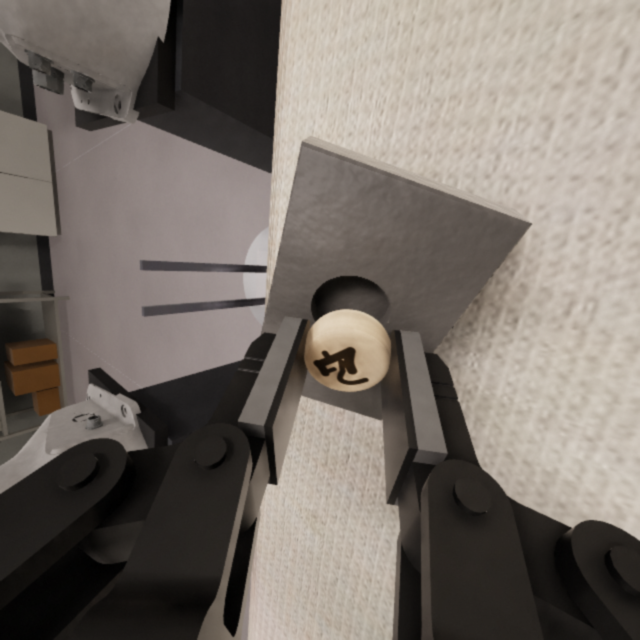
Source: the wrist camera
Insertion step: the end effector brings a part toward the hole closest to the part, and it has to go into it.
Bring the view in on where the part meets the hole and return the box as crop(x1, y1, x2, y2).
crop(260, 230, 430, 400)
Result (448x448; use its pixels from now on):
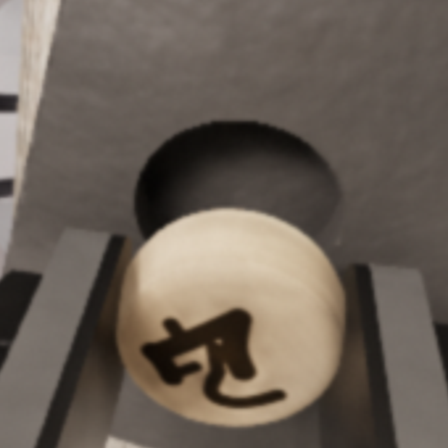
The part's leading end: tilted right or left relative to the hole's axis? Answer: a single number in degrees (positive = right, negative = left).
-1
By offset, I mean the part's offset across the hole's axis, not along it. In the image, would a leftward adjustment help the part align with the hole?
Yes
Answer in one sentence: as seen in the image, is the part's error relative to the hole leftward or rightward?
Its error is rightward.
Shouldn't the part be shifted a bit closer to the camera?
Yes
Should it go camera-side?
Yes.
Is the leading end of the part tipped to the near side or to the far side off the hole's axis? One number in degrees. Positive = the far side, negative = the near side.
1
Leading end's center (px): (232, 288)
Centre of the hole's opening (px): (236, 212)
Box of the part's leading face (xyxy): [131, 202, 337, 362]
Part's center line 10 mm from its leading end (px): (227, 348)
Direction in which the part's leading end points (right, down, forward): [0.13, -0.58, 0.80]
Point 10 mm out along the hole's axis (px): (230, 262)
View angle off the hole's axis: 35°
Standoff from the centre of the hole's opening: 11.5 mm
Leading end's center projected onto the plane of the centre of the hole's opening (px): (239, 229)
